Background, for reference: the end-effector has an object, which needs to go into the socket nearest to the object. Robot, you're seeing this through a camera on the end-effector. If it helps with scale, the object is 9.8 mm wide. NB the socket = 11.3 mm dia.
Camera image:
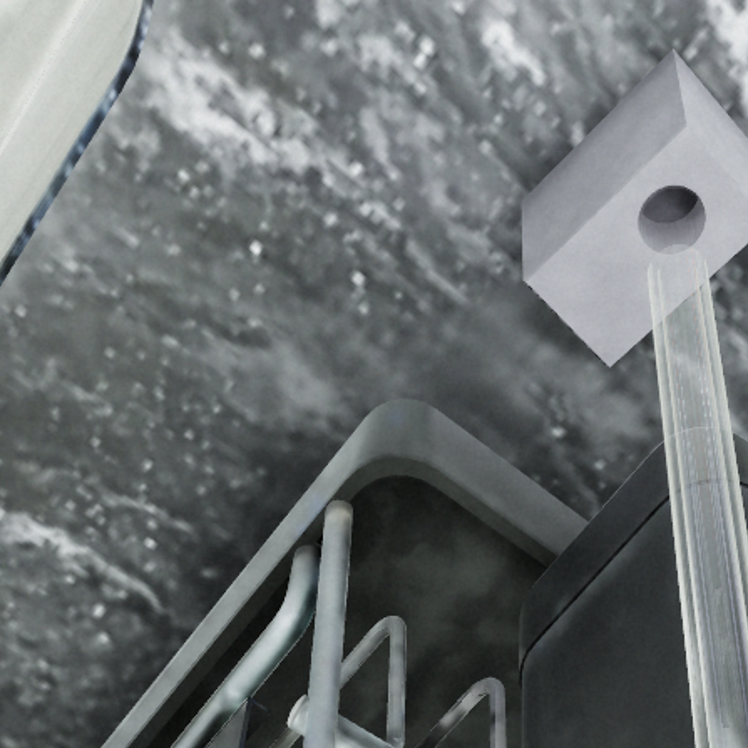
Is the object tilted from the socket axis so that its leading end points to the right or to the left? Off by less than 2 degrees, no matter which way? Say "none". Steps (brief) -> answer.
Leading end at (677, 274)
50 mm back along its center line: (697, 434)
If it were straight, that would be at (700, 430)
The difference has a component of 3.5 px to the left
At about 6.94 px/mm, that's 3.5 / 6.94 = 0.5 mm
Its back end leans asin(0.5 / 50) = 1° that way, so its leading end points to the right
Final answer: none
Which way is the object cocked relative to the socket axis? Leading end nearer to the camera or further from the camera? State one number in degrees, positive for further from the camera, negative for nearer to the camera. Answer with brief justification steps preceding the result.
Leading end at (677, 274)
50 mm back along its center line: (697, 434)
If it were straight, that would be at (700, 430)
The difference has a component of 3.3 px further from the camera
At about 6.24 px/mm, that's 3.3 / 6.24 = 0.5 mm
Its back end leans asin(0.5 / 50) = 1° that way, so its leading end points nearer to the camera
Final answer: -1
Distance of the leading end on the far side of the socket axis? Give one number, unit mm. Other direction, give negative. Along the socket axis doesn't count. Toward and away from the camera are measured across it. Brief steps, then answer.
Leading end at (677, 274), socket at (671, 220)
Gap along the axis ≈ 10.4 mm
Pushed straight in, it lands at (672, 246)
Its miss has a component of 25.5 px further from the camera
Scale that way ≈ 5.94 px/mm
Offset = 25.5 / 5.94 = 4.3 mm
Final answer: 4.3
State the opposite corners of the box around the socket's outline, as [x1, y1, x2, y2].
[638, 185, 705, 254]
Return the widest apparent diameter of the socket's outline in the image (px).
71
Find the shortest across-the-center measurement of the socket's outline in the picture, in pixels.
65
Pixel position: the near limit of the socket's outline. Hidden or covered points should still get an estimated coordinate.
(666, 186)
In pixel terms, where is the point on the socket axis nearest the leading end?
(675, 248)
